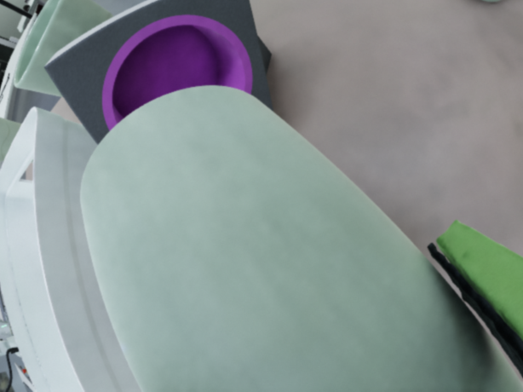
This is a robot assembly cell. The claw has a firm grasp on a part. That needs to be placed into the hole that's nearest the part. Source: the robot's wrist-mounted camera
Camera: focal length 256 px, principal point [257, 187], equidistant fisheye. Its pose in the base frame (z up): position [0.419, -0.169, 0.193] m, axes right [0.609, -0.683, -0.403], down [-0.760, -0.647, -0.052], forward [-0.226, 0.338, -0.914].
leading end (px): [182, 175]
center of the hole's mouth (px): [183, 95]
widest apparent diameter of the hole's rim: 141 px
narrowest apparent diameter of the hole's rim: 122 px
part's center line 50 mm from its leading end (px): [274, 315]
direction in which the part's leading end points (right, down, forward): [-0.56, -0.73, 0.40]
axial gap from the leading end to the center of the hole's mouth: 57 mm
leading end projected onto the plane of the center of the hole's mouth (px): [146, 110]
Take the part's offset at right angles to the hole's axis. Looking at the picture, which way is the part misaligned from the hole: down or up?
Down
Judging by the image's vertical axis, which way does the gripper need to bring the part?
Up
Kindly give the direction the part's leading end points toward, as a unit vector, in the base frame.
[0.12, 0.99, -0.10]
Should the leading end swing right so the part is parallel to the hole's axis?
yes
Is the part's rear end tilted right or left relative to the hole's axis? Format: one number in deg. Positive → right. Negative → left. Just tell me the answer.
3
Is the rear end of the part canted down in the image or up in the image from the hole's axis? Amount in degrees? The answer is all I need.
down, 14°
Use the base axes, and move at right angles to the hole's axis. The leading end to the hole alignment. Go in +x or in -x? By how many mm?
+x, 15 mm
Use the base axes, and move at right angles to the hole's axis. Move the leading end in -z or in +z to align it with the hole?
-z
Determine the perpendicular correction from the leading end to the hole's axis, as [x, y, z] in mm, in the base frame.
[15.4, -3.8, -12.6]
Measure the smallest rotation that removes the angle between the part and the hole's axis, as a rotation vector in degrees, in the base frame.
[-12, 2, 7]
